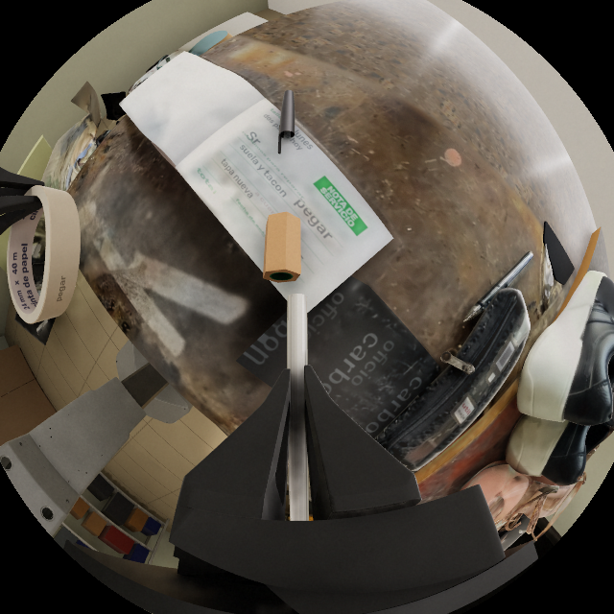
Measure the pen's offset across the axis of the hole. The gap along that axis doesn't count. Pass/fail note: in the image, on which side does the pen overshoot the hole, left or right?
Right

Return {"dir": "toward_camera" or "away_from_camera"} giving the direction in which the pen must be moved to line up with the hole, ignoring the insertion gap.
{"dir": "away_from_camera"}
